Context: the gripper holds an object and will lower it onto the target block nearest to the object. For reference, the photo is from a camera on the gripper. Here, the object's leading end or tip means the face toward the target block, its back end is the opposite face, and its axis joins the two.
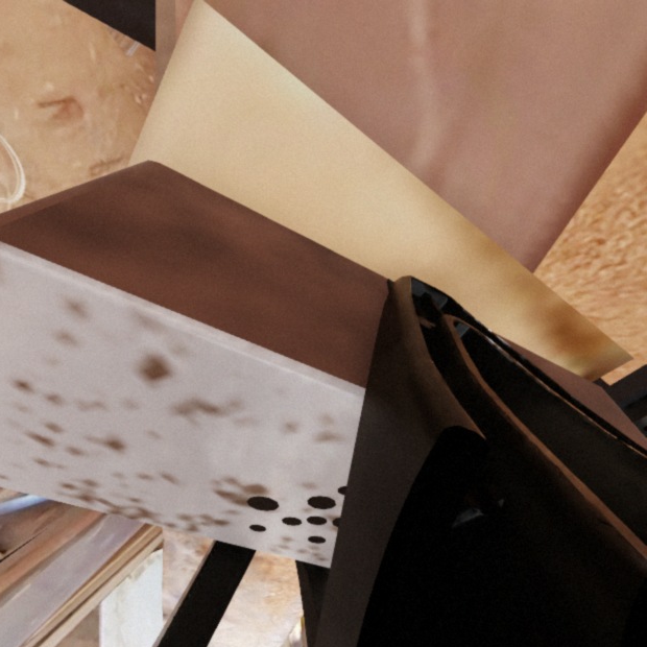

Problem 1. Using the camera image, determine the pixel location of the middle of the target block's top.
[330, 347]

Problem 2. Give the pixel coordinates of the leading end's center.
[344, 374]

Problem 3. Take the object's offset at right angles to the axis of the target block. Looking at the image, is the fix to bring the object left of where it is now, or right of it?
The fix is to bring it left.

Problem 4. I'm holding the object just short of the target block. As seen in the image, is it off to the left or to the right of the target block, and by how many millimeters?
To the right, 3.8 mm

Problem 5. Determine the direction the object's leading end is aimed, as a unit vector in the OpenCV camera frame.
[0.07, -0.62, 0.78]

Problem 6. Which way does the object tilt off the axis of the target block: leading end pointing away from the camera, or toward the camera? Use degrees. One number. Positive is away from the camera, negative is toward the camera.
-8

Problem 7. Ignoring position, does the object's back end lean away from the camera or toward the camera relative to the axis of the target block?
away

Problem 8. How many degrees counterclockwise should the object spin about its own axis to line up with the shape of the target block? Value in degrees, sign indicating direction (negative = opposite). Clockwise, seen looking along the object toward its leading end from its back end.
-7

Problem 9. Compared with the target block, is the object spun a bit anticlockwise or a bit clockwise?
anticlockwise

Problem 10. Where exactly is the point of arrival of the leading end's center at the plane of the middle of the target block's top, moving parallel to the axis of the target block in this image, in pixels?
[343, 353]

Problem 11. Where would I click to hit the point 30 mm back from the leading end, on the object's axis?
[345, 482]

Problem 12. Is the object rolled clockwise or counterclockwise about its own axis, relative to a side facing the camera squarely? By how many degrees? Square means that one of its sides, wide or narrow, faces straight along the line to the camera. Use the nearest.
clockwise, 31°

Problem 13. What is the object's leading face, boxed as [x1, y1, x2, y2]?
[100, 160, 604, 475]

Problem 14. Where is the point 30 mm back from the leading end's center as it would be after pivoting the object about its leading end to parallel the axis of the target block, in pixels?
[347, 471]

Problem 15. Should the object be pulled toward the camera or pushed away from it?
pulled

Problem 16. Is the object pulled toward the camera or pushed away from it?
pushed

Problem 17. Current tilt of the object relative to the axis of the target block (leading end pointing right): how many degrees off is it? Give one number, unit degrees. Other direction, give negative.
1

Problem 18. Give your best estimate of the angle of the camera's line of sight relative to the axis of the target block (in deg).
33°

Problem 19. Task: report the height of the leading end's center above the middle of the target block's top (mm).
10.0 mm

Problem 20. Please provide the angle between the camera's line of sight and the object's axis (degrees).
46°
